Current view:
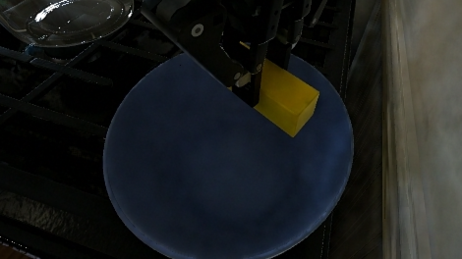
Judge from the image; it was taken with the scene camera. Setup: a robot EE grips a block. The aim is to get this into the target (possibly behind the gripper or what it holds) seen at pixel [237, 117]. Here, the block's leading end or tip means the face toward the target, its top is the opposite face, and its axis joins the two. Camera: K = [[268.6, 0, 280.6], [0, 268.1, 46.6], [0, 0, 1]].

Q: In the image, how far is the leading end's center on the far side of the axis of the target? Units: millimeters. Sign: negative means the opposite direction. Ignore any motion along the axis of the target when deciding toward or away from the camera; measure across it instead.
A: 20.3
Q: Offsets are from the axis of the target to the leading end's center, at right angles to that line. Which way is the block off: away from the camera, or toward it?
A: away
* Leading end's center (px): [261, 95]
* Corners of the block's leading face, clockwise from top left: [214, 78], [236, 61], [313, 114], [293, 138]
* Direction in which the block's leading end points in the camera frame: [-0.10, 0.74, 0.67]
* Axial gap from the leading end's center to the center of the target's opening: 0.8 mm
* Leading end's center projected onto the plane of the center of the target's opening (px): [261, 96]
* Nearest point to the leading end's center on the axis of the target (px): [237, 117]
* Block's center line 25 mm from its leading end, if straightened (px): [263, 73]
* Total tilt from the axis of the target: 1°
